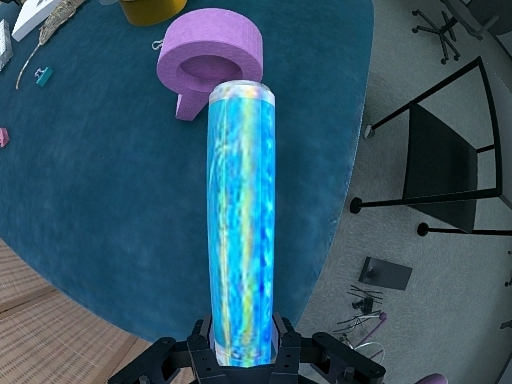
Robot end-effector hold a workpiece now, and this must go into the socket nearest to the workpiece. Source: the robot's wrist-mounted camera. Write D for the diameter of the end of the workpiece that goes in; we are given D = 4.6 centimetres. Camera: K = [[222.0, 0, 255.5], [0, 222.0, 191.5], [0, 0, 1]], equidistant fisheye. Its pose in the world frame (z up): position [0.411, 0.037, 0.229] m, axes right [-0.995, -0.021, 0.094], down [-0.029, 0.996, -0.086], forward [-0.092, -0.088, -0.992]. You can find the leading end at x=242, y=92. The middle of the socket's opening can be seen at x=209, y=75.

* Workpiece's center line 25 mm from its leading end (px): x=241, y=124
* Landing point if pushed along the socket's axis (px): x=242, y=75
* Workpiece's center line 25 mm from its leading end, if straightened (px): x=241, y=123

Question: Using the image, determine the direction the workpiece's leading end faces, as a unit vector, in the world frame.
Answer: [0.03, -0.99, 0.12]

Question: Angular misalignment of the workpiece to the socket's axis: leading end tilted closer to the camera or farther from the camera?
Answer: Closer

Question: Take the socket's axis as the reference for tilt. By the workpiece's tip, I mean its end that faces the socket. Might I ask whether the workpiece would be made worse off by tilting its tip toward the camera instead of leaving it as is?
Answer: Yes

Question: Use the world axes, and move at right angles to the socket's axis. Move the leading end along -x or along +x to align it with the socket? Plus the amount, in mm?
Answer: 24.8 mm +x

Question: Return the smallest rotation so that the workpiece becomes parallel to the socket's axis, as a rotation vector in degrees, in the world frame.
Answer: [7, 0, 0]
